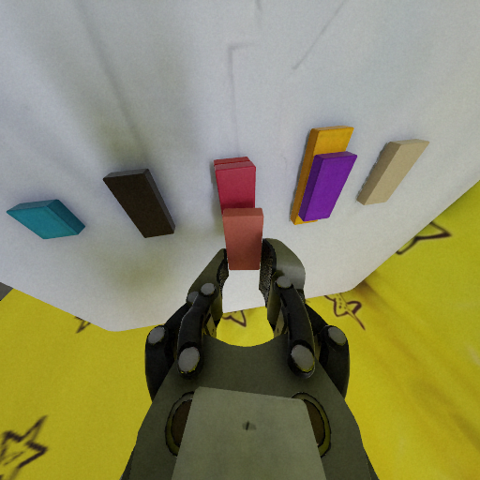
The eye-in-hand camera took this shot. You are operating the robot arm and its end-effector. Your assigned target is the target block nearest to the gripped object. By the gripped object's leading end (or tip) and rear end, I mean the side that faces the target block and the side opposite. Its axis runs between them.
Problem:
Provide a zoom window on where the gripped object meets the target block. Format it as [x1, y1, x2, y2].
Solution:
[150, 130, 310, 290]
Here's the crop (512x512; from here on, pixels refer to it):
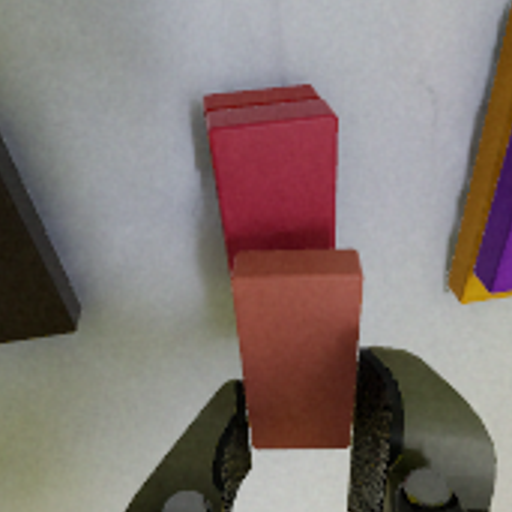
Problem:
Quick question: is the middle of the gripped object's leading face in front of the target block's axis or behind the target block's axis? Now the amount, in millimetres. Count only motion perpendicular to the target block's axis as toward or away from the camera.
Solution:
24.0 mm behind
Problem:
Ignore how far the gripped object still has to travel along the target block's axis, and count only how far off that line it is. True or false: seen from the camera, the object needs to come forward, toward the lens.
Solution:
True
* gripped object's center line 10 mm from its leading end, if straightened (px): [305, 372]
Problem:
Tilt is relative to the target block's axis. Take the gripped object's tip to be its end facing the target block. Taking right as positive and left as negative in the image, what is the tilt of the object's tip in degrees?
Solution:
9.0°
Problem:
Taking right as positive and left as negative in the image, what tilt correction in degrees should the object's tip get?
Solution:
-9.0°
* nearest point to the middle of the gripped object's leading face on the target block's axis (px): [292, 273]
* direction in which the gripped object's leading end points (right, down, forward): [0.01, -0.64, 0.77]
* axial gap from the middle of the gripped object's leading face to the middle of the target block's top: 14.7 mm
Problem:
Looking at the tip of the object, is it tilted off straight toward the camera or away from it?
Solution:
Away
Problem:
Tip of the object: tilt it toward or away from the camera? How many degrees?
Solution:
Toward, 6.5°
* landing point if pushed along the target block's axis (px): [289, 312]
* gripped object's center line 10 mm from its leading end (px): [299, 370]
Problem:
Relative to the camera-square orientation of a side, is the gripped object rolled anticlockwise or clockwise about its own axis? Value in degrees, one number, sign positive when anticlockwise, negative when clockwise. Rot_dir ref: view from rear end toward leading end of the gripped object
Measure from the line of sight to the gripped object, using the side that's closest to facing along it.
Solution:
0.3
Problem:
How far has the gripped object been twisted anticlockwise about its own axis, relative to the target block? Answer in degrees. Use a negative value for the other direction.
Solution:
-1.5
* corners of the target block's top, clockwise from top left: [205, 128], [340, 112], [335, 320], [240, 334]
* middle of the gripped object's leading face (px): [298, 346]
